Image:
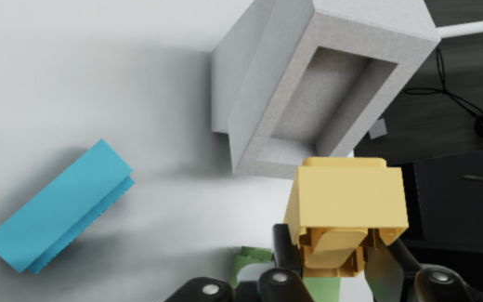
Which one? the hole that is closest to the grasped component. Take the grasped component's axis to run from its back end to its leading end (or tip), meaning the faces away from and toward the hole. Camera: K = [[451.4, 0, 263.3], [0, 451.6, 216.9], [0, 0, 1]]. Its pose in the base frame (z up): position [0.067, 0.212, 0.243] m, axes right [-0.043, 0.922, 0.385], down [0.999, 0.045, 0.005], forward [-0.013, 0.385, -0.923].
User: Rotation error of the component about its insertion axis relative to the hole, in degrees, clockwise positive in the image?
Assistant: -17.5

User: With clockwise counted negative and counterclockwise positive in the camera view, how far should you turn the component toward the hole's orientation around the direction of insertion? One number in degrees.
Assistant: -17.5°

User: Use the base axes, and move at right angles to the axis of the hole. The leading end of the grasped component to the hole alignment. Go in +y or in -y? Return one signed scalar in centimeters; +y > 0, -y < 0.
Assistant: 0.12

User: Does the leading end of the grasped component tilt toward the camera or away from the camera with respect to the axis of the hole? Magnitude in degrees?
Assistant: 6.5° toward

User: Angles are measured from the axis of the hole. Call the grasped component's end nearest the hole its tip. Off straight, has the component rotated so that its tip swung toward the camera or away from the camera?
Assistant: Toward the camera

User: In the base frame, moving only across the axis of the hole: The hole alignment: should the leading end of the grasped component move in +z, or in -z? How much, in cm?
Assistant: 0.31 cm +z

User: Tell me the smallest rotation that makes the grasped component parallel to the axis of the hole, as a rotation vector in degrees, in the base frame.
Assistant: [-2, -10, 2]

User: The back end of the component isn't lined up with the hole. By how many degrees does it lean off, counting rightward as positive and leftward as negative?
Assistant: -8.2°

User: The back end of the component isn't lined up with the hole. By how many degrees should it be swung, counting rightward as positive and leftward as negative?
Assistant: +8.2°

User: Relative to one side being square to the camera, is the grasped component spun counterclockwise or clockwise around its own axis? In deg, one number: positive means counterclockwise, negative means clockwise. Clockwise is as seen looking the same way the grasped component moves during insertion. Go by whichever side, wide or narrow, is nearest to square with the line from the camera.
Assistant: -11.9

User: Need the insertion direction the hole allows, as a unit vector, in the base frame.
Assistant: [-0.87, 0.04, -0.49]

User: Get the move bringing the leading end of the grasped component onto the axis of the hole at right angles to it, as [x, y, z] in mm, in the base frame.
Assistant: [-1.7, 1.2, 3.1]

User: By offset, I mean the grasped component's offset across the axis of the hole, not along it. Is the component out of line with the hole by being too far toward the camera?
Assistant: No

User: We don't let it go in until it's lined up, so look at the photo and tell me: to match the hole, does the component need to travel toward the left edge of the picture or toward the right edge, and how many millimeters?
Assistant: Toward the right edge, 3.0 mm

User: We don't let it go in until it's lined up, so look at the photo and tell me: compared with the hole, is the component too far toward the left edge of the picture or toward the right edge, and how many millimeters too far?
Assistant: Toward the left edge, 3.0 mm

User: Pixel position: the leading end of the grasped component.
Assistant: [329, 194]

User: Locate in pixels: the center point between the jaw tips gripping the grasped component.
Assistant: [327, 246]

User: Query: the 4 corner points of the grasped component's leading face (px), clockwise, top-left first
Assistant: [303, 156], [388, 157], [347, 222], [285, 221]

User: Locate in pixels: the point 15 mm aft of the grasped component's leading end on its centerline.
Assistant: [331, 233]

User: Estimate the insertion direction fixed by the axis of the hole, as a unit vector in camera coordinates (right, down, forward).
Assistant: [-0.12, -0.87, 0.48]

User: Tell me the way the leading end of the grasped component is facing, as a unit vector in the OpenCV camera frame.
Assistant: [-0.01, -0.94, 0.35]

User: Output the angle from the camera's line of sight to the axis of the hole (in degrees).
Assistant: 50.4

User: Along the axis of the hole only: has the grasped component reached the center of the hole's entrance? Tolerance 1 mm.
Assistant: no

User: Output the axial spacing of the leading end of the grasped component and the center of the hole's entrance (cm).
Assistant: 3.46

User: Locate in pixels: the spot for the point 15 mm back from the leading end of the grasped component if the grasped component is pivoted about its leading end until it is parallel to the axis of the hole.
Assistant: [337, 230]

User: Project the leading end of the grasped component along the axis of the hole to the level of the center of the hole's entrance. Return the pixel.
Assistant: [312, 122]

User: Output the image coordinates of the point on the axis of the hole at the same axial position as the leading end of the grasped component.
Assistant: [336, 189]

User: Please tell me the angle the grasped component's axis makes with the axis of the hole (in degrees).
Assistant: 10.5
